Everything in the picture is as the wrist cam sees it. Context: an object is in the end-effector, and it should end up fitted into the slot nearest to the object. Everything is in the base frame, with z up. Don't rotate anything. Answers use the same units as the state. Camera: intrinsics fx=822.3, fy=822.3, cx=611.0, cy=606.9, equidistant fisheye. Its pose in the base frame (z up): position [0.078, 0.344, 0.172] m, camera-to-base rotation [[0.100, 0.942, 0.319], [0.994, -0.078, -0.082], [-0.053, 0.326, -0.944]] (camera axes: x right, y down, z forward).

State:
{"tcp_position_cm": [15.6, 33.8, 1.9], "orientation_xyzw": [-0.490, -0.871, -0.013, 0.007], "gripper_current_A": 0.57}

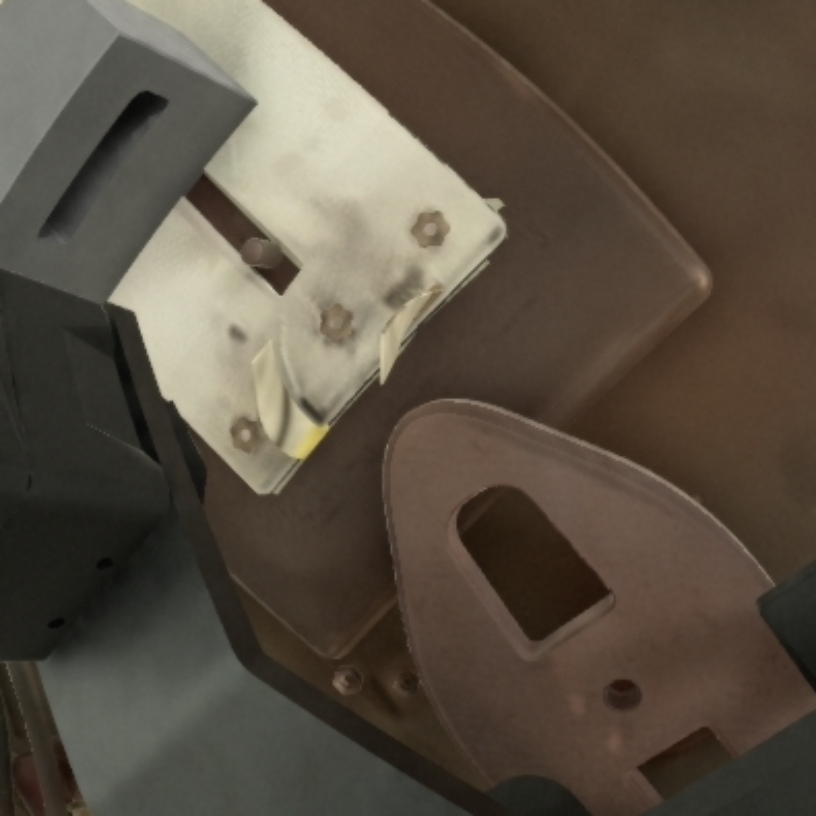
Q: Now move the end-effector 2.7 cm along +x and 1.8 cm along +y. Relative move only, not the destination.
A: [2.7, 1.8, 0.0]
